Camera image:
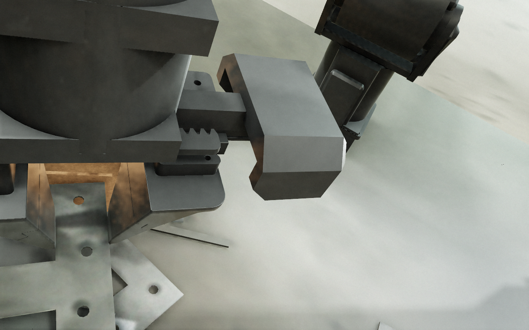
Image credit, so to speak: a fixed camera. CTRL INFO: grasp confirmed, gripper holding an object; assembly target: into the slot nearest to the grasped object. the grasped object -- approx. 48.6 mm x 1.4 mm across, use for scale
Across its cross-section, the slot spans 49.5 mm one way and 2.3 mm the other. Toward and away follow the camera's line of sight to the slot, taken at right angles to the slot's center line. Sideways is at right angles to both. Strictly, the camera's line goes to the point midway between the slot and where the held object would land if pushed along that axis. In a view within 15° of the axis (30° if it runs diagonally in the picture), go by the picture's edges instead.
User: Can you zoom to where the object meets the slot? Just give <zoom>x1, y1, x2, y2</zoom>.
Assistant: <zoom>0, 90, 240, 330</zoom>
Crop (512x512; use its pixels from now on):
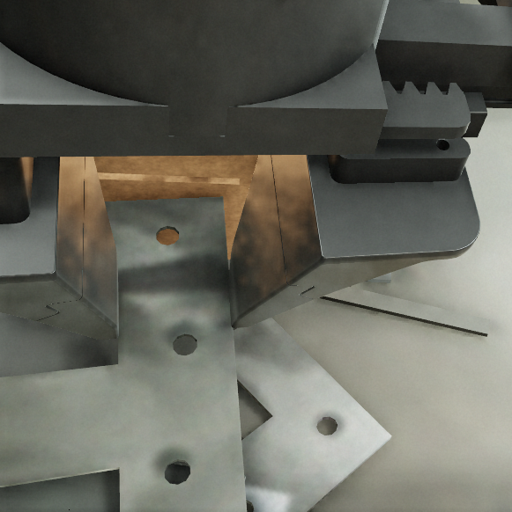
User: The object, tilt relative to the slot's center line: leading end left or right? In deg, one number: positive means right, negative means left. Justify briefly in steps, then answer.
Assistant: Leading end at (112, 202)
50 mm back along its center line: (114, 411)
If it were straight, that would be at (87, 395)
The difference has a component of 29.7 px right
At about 5.48 px/mm, that's 29.7 / 5.48 = 5.4 mm
Its tail end leans asin(5.4 / 50) = 6° that way, so its leading end points left
So: -6
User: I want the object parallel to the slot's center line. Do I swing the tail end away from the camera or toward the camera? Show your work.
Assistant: If it were straight, the object would be seen about 51° from end-on
It's seen about 61° from end-on
Its tail end leans 61 - 51 = 10° away from the camera, so its leading end points toward the camera
So: toward
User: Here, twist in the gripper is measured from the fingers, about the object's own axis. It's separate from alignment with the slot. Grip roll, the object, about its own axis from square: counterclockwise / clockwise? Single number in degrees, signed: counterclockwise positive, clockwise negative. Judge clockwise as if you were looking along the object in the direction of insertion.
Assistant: 1
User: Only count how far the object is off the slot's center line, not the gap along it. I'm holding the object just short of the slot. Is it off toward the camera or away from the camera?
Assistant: It's off away from the camera.
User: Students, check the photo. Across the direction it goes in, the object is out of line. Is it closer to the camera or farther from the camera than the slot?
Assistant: Farther
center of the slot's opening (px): (129, 177)
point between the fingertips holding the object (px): (169, 318)
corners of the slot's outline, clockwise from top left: (9, 169), (239, 178), (239, 184), (10, 175)
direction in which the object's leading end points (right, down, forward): [-0.24, -0.85, 0.46]
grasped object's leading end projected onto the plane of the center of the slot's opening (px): (115, 181)
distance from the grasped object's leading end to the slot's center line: 3.7 mm
